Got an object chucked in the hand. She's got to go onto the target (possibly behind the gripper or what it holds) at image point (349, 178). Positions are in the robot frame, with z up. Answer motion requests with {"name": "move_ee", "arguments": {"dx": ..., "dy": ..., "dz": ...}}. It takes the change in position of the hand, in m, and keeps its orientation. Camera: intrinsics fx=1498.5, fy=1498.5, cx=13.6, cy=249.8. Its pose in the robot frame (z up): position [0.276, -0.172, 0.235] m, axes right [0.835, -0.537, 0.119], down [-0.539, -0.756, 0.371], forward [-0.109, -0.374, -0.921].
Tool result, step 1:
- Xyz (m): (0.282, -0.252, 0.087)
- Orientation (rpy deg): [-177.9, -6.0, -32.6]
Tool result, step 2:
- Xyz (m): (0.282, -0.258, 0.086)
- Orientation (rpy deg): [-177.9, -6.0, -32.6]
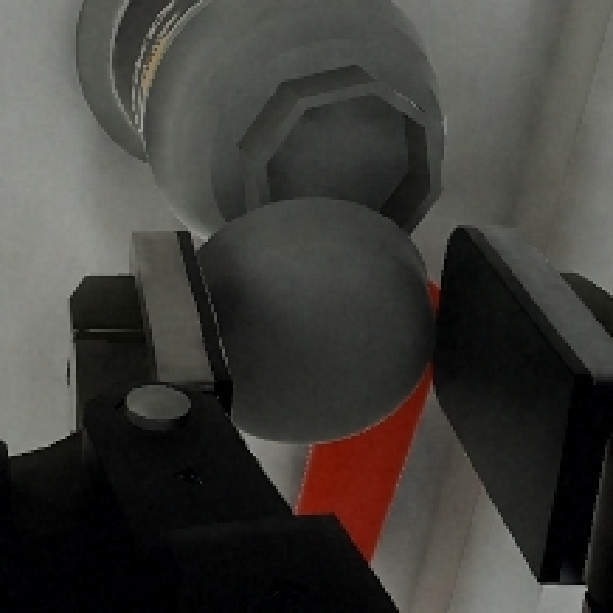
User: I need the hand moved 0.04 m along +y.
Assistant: {"name": "move_ee", "arguments": {"dx": 0.000, "dy": 0.040, "dz": 0.000}}
